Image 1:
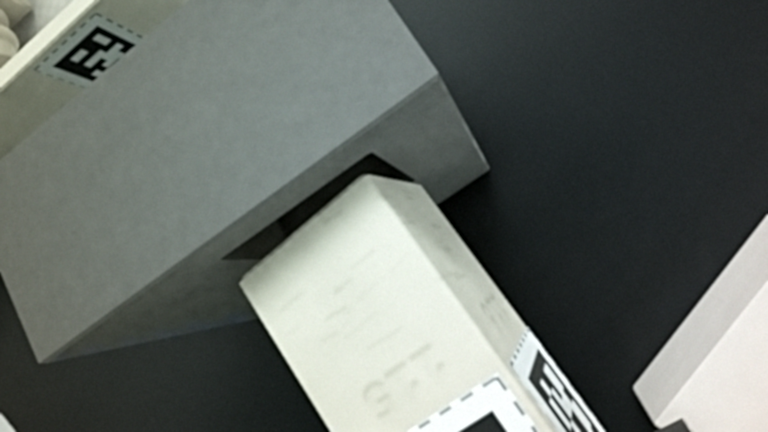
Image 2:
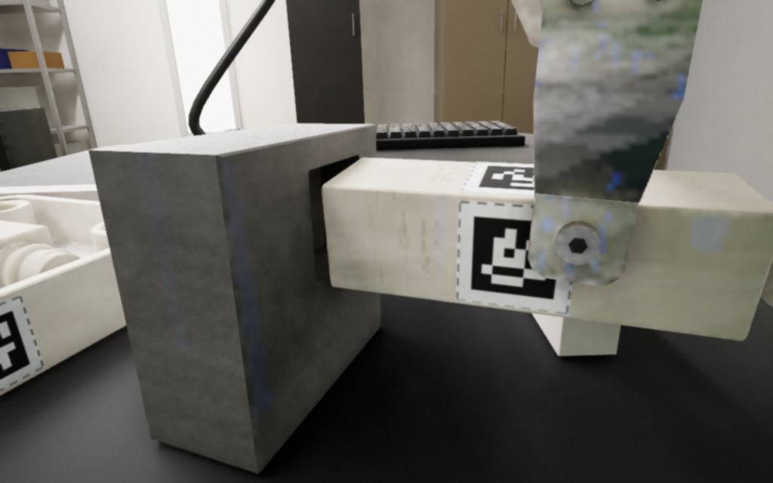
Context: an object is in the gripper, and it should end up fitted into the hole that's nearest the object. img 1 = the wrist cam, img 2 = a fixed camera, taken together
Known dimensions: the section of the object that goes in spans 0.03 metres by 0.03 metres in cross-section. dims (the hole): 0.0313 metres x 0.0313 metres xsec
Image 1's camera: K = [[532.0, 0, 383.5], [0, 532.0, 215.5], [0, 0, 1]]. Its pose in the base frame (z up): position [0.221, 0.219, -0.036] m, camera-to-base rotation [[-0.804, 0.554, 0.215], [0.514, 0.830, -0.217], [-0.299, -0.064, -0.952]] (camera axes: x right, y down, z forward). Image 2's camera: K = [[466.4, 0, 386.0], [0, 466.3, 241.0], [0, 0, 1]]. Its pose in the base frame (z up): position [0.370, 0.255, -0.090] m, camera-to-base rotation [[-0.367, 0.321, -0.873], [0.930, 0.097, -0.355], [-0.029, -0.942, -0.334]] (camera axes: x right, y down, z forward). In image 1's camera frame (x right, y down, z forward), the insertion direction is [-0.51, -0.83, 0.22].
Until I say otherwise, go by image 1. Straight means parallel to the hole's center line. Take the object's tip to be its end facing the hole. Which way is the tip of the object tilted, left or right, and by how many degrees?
Left, 3.7 degrees
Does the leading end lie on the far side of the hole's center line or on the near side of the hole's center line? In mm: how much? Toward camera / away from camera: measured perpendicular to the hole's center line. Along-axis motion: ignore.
1.1 mm to the far side
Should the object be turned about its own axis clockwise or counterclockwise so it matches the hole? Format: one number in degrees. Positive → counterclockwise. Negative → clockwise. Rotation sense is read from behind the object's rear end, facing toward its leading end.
-5.9
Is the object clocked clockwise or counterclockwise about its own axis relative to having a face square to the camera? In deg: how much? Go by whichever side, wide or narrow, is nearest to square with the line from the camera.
21.4° counterclockwise
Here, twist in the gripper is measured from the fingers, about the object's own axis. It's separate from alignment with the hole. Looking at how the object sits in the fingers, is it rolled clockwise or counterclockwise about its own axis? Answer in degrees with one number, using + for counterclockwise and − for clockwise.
5.7
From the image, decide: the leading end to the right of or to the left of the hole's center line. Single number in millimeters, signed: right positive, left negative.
0.1
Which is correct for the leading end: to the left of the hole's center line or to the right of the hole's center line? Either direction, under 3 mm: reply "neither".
neither
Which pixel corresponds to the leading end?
(336, 227)
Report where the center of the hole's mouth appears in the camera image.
(329, 215)
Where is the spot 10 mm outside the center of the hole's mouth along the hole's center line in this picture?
(355, 260)
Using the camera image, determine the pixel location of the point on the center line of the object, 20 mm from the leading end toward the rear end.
(397, 315)
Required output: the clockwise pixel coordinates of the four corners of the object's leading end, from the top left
(235, 281), (364, 171), (419, 182), (317, 266)
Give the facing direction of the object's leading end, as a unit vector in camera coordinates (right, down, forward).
[-0.57, -0.80, 0.21]
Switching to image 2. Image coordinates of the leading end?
(346, 218)
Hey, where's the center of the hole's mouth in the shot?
(339, 214)
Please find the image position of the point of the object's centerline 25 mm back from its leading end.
(428, 225)
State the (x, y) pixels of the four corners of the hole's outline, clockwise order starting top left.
(308, 170), (359, 154), (362, 247), (316, 282)
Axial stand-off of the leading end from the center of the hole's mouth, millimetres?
2.5 mm
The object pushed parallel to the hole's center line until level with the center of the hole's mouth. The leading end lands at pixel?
(338, 218)
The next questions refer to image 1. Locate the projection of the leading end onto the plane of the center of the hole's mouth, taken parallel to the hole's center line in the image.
(330, 216)
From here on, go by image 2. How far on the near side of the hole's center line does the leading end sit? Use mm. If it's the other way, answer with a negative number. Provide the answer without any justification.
-0.1
